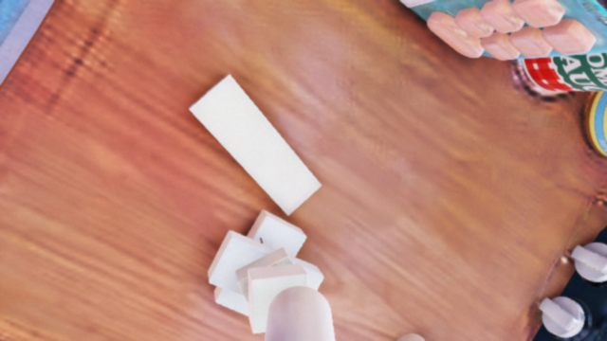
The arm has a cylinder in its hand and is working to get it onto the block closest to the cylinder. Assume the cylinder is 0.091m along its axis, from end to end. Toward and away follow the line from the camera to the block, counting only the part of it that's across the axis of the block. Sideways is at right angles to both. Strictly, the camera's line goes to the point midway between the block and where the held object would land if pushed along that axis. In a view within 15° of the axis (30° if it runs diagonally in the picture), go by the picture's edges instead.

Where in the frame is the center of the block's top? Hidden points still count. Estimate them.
[280, 304]

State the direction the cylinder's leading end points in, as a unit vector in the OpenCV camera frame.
[0.00, -0.21, 0.98]

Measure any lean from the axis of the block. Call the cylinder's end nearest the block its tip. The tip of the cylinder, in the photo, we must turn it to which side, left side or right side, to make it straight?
left

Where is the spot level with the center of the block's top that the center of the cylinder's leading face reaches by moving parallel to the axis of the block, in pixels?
[292, 299]

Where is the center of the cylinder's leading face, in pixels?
[299, 314]

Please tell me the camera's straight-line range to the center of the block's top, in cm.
23.2 cm

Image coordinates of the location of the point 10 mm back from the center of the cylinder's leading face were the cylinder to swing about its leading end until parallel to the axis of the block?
[304, 325]
